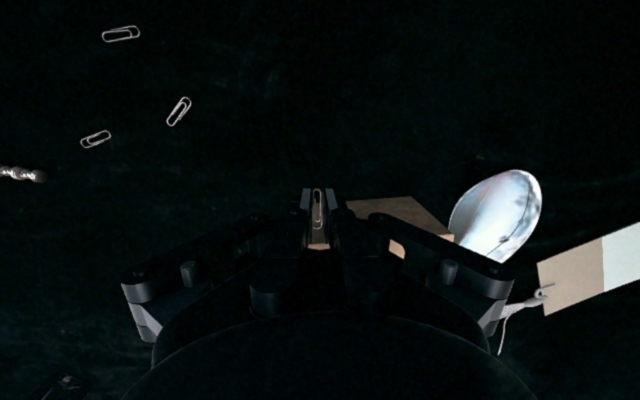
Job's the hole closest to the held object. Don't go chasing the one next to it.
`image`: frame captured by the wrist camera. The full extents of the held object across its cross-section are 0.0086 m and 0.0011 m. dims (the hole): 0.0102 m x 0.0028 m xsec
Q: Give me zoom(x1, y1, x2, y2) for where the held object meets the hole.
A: zoom(270, 160, 370, 260)
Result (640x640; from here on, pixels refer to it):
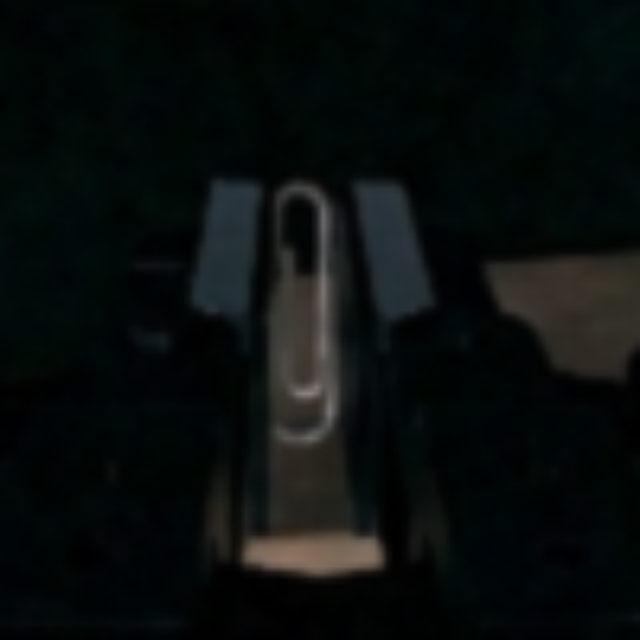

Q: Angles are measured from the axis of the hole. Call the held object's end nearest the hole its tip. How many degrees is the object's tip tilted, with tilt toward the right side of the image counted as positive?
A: -7.0°

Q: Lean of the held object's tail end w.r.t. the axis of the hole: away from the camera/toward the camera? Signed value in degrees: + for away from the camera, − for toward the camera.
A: 9.9

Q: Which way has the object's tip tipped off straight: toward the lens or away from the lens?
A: Toward the lens, by 9.9°.

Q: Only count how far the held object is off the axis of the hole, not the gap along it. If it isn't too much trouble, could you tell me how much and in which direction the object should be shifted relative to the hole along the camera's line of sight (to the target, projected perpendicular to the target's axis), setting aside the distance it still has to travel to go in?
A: 7 mm away from the camera

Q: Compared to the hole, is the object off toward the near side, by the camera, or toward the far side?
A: Toward the near side, 7 mm.

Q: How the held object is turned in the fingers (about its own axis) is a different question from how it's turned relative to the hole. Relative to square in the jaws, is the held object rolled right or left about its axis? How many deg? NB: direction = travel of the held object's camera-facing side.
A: Can't tell exactly from this view: somewhere between 43.0° left and 4.0° left. A closer look or another angle would help.

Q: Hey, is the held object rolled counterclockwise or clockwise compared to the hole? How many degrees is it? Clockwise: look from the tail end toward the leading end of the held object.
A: Unclear from this view: probably between 38.0° clockwise and 1.0° counterclockwise. I'd look again from closer, or from another side.

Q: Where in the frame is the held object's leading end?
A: (298, 443)

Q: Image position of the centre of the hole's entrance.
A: (304, 425)

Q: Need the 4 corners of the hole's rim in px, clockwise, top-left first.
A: (260, 423), (348, 416), (348, 427), (259, 433)

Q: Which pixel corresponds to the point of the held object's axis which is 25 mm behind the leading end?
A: (305, 221)

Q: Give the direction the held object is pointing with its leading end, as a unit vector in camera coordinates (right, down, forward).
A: [-0.03, 0.98, 0.17]

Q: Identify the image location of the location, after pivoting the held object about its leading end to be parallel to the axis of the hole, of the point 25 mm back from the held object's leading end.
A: (278, 231)

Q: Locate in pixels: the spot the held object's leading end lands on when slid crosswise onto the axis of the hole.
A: (303, 414)

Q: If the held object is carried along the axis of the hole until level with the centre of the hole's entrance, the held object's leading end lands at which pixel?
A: (299, 455)
